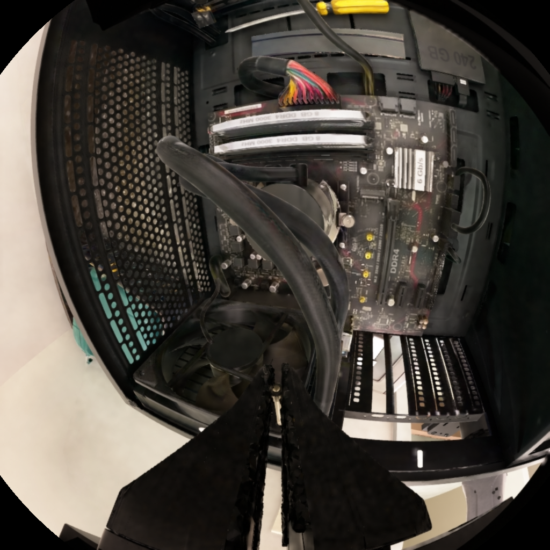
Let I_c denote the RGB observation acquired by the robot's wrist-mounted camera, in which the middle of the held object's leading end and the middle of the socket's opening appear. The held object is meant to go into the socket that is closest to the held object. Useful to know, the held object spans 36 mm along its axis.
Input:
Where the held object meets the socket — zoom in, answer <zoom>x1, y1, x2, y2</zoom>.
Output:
<zoom>240, 380, 340, 480</zoom>
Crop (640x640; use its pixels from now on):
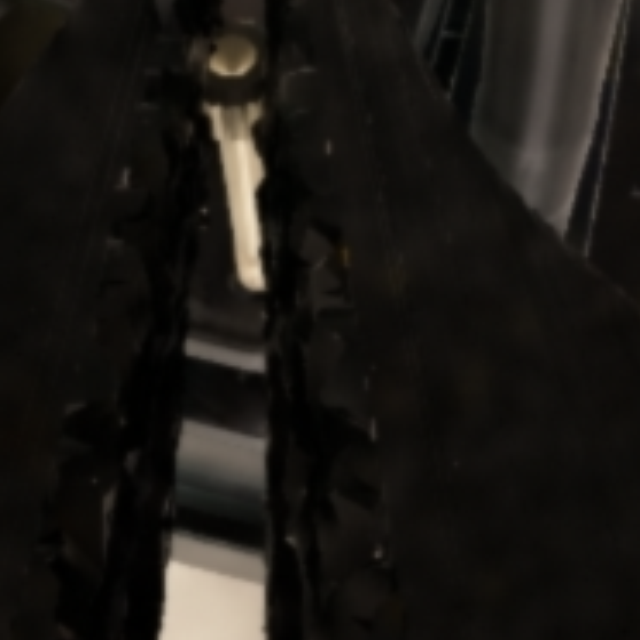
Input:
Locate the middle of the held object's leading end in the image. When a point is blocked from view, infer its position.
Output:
(259, 275)
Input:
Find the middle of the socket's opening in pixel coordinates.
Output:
(254, 281)
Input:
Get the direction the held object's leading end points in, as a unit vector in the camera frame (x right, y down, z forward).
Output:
[0.07, 0.88, 0.48]
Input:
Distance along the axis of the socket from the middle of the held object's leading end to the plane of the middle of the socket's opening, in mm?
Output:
2.0 mm
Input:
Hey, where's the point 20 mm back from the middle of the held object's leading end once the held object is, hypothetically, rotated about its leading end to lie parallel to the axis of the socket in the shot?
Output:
(250, 155)
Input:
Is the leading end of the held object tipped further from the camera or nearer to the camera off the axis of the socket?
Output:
further
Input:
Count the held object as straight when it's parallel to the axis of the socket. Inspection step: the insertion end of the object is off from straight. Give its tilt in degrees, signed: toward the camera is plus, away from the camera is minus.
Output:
-3°
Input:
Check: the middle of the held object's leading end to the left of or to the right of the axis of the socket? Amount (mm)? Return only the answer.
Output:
0.5 mm right
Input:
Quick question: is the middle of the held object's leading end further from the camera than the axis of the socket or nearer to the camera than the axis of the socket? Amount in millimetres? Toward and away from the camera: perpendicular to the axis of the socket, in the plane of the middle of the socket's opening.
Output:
0.5 mm nearer
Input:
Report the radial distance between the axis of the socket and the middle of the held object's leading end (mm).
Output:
0.7
